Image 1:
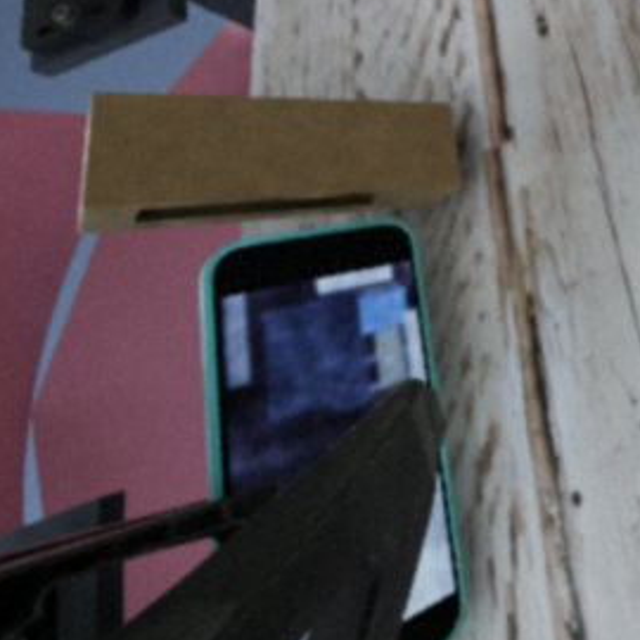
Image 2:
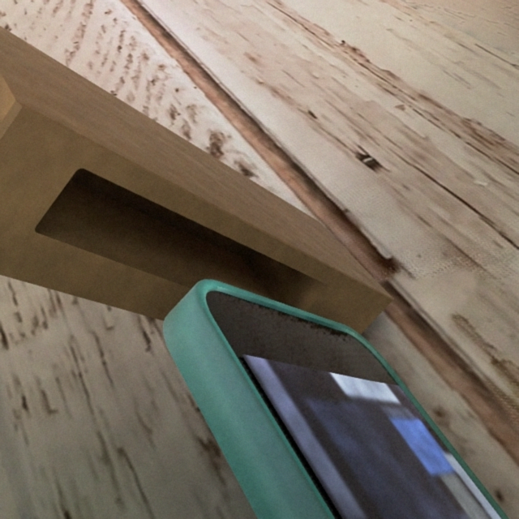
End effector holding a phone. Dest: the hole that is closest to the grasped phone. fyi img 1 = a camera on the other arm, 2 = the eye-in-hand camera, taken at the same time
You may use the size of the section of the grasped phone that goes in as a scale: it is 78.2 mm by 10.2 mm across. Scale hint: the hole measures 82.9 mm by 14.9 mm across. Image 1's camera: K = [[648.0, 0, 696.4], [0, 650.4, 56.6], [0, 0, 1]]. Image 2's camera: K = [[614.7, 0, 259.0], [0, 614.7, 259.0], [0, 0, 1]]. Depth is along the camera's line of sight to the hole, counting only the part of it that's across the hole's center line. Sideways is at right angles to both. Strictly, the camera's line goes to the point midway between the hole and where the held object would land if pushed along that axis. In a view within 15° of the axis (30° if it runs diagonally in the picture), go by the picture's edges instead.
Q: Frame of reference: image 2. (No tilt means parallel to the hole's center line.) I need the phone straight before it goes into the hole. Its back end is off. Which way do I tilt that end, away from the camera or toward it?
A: Toward the camera.

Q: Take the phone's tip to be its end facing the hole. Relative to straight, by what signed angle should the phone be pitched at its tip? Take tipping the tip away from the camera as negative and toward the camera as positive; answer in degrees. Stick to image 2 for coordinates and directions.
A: -4.7°

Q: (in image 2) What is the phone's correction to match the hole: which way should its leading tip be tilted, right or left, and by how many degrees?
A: Left, 2.6 degrees

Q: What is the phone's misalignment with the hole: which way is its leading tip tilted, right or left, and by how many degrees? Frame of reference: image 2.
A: Right, 2.6 degrees

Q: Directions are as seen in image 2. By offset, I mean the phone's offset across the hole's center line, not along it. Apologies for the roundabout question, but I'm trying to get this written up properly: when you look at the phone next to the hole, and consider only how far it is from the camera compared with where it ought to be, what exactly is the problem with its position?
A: It's too far from the camera

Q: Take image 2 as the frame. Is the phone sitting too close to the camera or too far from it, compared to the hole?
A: Too far

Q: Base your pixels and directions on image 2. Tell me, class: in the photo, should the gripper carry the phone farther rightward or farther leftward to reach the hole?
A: It should carry it farther leftward.

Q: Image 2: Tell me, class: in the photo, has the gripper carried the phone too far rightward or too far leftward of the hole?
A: It has carried it too far rightward.
